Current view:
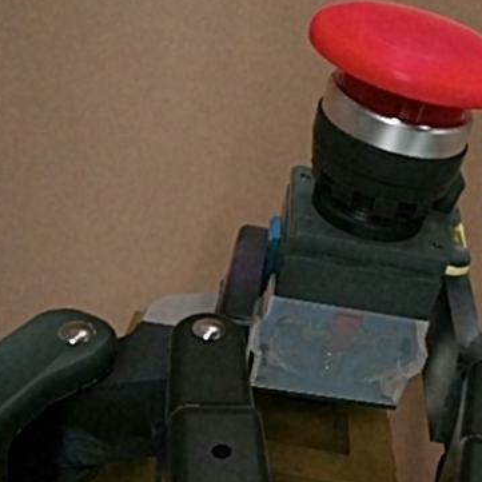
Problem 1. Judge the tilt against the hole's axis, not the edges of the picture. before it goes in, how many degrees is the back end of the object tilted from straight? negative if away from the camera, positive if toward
+10°
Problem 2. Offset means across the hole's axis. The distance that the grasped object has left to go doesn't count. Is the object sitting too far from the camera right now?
Yes
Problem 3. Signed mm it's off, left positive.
-9.6 mm
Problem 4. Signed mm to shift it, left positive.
9.6 mm
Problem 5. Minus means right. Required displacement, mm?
9.6 mm
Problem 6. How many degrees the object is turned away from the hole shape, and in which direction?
3° counterclockwise
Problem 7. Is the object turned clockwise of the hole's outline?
No.
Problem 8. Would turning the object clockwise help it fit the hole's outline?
Yes.
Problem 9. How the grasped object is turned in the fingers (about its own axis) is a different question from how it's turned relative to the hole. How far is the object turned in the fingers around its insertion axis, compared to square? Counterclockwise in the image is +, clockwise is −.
4°
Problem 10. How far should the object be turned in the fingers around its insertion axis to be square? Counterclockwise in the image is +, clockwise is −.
-4°
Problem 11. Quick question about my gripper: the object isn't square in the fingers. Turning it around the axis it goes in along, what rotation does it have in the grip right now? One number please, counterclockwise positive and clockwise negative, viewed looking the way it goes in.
4°
